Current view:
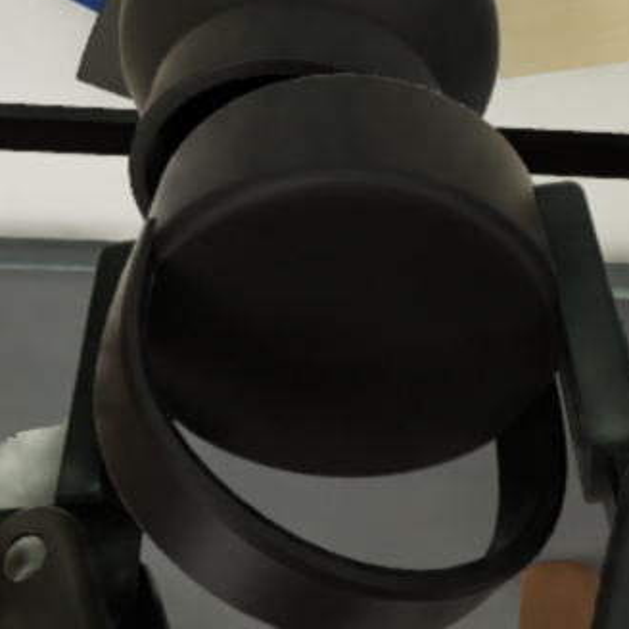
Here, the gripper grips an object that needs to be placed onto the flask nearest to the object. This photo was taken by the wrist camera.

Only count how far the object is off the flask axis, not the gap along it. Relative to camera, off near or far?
Far
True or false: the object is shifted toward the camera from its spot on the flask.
False
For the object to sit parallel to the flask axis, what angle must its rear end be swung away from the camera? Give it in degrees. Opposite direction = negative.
4
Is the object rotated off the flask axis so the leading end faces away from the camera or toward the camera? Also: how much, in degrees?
Away, 4°
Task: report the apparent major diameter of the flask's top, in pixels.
324 px
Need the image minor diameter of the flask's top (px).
235 px
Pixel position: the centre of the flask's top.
(288, 193)
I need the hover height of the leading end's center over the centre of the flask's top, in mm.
7 mm
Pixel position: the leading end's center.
(346, 238)
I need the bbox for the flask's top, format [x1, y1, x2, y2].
[130, 57, 451, 299]
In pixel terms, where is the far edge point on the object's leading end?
(330, 364)
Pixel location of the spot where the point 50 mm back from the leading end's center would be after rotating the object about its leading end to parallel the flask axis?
(327, 562)
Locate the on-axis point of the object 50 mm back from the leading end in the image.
(336, 545)
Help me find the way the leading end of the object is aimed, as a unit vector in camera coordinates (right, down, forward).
[0.03, -0.60, 0.80]
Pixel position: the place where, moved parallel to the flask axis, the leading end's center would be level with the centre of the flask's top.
(348, 208)
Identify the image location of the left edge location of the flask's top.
(126, 177)
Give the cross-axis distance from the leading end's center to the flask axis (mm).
10 mm
